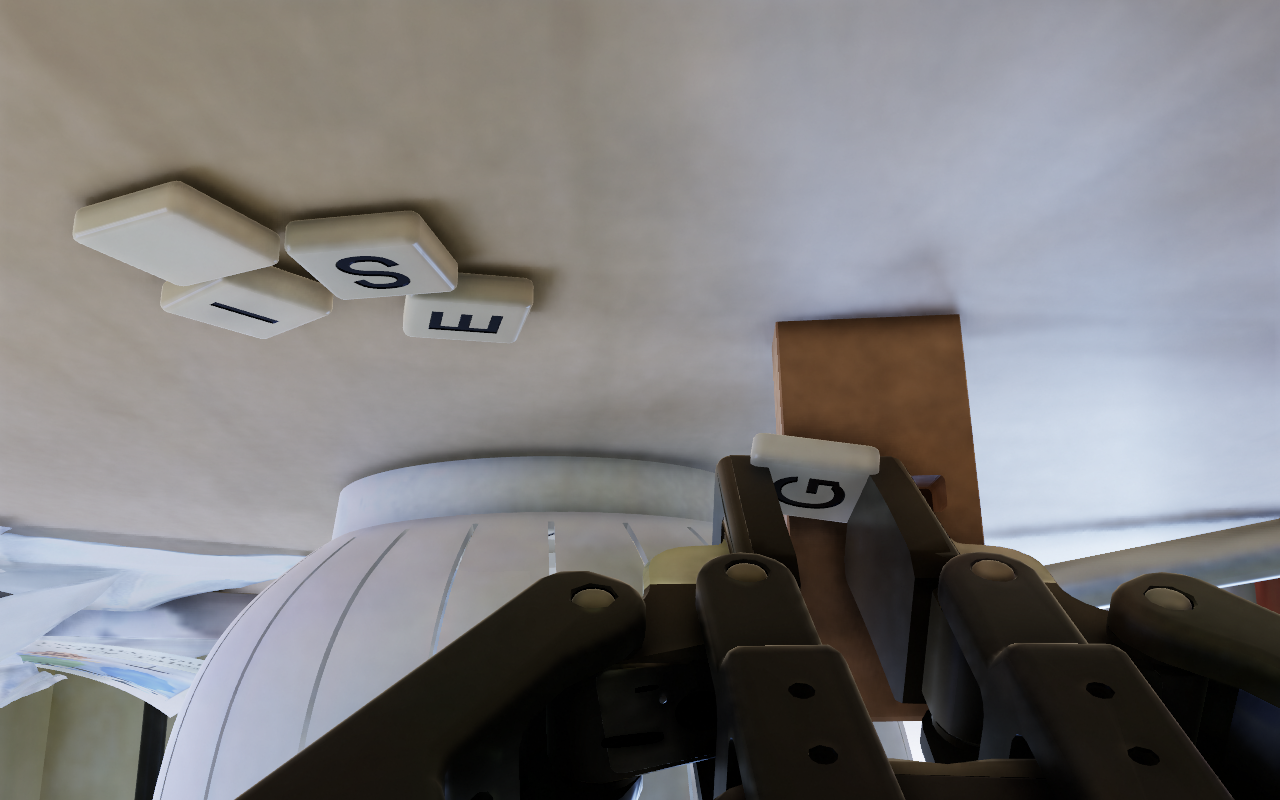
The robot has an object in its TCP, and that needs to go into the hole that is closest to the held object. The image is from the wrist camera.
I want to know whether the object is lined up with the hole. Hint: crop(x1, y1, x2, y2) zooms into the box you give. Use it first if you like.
crop(580, 270, 1020, 710)
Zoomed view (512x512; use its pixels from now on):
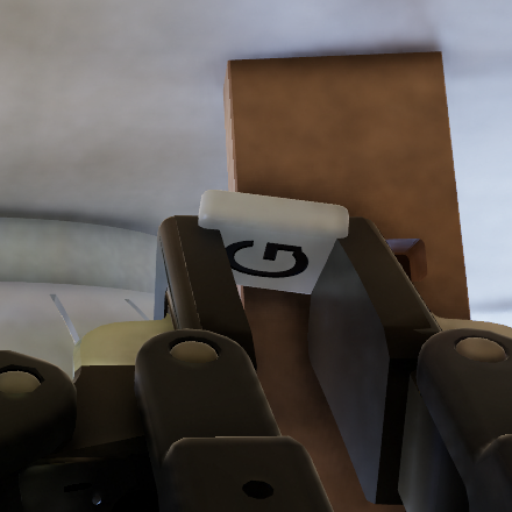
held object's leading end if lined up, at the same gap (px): [356, 257]

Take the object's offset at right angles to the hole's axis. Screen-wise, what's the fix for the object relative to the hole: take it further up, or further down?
Take it further up on the screen.
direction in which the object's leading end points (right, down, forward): [0.01, 0.52, 0.85]
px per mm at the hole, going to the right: 7.0
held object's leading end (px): [257, 275]

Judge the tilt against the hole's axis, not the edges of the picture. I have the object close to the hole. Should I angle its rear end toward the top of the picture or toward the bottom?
Bottom

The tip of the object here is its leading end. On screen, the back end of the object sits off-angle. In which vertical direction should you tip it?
Down
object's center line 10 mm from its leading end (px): [266, 243]
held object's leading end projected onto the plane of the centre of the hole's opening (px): [256, 279]
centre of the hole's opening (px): [353, 261]

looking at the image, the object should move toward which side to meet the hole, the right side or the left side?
the right side

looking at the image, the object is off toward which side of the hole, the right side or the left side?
the left side

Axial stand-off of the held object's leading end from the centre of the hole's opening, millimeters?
Unclear from nearly end-on: about 0 to 12 mm. A look from the side would help.
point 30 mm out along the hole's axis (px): [390, 213]

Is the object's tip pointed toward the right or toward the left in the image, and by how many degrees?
Toward the left, 3°

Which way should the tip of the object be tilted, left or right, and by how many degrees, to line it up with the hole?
Right, 3 degrees

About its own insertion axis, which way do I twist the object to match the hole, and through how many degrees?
Counterclockwise, through 9 degrees.

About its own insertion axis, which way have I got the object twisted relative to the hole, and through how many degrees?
Clockwise, through 9 degrees.

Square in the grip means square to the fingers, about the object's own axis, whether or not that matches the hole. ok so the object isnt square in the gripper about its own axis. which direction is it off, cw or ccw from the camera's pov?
cw
